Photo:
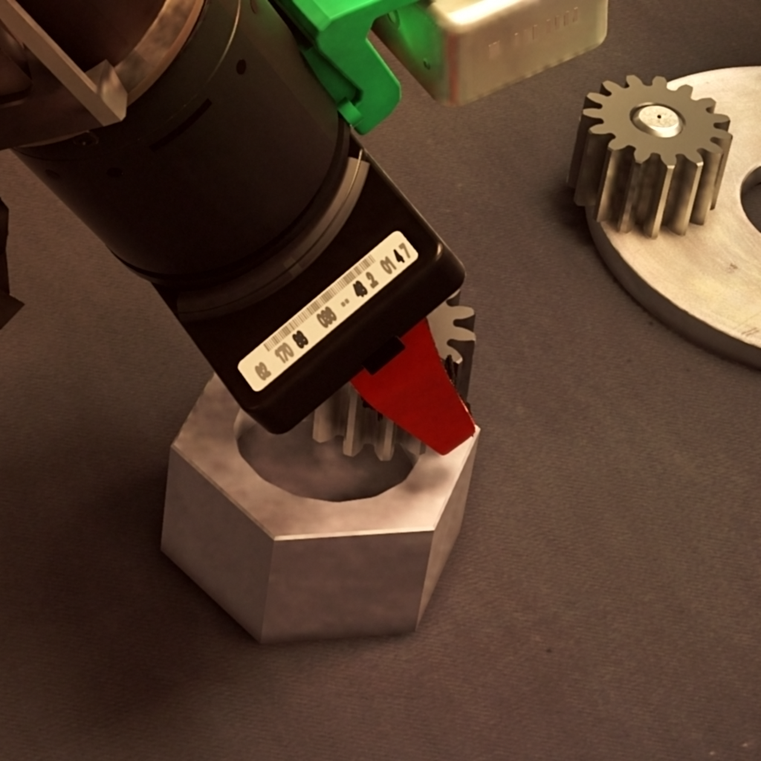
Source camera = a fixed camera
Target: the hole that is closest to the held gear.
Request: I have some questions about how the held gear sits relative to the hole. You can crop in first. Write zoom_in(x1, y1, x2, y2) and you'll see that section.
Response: zoom_in(160, 190, 600, 630)
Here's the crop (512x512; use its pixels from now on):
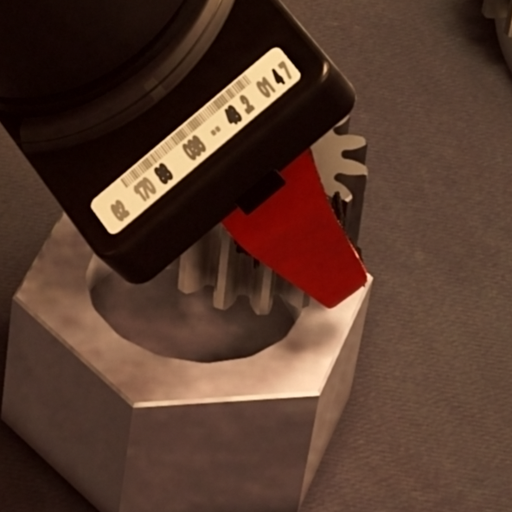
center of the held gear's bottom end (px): (252, 241)
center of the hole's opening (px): (195, 285)
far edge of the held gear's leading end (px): (262, 170)
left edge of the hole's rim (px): (86, 268)
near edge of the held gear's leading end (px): (241, 315)
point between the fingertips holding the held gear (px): (260, 206)
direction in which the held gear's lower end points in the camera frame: [-0.08, 0.72, 0.69]
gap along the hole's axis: 4.9 mm
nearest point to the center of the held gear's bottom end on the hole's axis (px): (198, 267)
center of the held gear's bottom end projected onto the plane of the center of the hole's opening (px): (249, 258)
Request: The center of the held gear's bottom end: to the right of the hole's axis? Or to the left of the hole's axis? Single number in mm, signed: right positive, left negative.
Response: +10.0
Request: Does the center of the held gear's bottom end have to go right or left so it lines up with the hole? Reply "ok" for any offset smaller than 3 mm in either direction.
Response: left
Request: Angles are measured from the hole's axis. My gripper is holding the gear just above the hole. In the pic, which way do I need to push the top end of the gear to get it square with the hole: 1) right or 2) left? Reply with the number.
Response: 1
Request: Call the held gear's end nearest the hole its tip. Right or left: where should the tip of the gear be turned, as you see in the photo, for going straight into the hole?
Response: left
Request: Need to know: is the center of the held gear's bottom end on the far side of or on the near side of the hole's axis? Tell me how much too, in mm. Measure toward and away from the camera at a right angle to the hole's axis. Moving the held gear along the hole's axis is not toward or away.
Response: far side, 10.5 mm
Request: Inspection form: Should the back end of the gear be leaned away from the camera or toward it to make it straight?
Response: The back end should be leaned 2° away from the camera.
